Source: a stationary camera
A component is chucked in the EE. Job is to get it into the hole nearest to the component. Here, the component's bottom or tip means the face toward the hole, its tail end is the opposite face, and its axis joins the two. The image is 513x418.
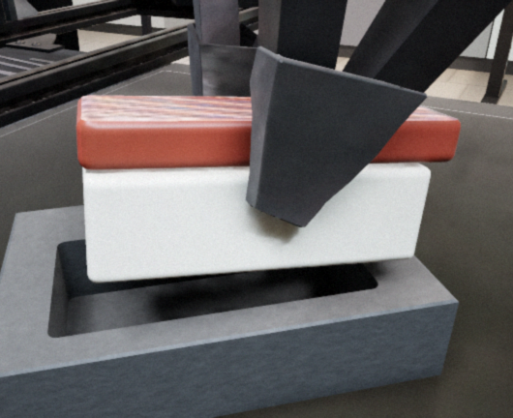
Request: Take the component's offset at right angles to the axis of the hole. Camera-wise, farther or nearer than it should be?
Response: Nearer
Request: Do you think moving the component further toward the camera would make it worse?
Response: Yes
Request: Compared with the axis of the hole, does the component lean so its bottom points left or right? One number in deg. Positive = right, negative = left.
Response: -4
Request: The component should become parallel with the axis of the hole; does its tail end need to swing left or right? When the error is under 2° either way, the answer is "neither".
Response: left
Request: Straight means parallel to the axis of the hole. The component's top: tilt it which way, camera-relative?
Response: Toward the camera.
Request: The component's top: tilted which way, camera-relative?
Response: Away from the camera.
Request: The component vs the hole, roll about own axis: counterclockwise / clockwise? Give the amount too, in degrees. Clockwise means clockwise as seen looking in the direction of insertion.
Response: 2° counterclockwise
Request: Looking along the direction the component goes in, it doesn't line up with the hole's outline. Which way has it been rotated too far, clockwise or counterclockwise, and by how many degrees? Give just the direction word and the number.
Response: counterclockwise 2
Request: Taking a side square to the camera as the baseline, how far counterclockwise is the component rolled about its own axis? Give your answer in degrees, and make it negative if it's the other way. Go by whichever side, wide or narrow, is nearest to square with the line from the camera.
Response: 18
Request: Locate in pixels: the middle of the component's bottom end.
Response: (241, 237)
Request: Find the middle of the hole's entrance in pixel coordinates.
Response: (206, 263)
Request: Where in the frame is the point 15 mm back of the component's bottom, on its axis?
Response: (246, 175)
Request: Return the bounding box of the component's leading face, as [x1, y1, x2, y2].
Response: [85, 203, 416, 286]
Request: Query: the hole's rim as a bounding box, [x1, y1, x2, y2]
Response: [46, 209, 381, 339]
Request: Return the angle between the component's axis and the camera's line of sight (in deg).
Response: 65
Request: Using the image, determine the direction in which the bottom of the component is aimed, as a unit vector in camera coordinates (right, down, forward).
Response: [-0.05, 0.92, 0.38]
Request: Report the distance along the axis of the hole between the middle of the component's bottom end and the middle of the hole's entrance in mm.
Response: 8.7 mm
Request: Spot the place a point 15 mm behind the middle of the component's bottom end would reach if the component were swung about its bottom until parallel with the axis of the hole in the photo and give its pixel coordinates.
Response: (241, 178)
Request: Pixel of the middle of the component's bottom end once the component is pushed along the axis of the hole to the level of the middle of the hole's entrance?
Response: (241, 268)
